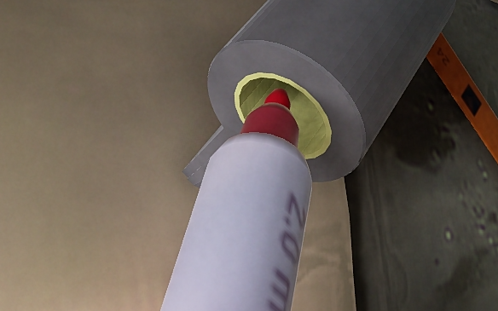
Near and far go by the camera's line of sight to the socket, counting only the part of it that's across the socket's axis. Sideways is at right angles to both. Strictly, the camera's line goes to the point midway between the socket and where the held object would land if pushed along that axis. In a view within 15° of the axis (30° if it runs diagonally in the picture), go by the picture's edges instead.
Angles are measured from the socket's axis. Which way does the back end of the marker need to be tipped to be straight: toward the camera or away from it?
The back end needs to be tipped away from the camera.
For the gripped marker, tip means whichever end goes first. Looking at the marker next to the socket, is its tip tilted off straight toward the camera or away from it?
Its tip is tilted off away from the camera.
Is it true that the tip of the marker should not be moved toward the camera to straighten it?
No
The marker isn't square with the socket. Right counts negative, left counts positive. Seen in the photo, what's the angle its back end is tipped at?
-17°
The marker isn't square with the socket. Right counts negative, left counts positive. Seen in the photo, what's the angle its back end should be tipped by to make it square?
17°
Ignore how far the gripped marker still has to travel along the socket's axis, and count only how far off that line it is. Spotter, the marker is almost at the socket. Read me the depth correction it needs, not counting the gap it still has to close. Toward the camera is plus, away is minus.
-9.6 mm
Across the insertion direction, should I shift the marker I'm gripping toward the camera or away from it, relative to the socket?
I should shift it away from the camera.
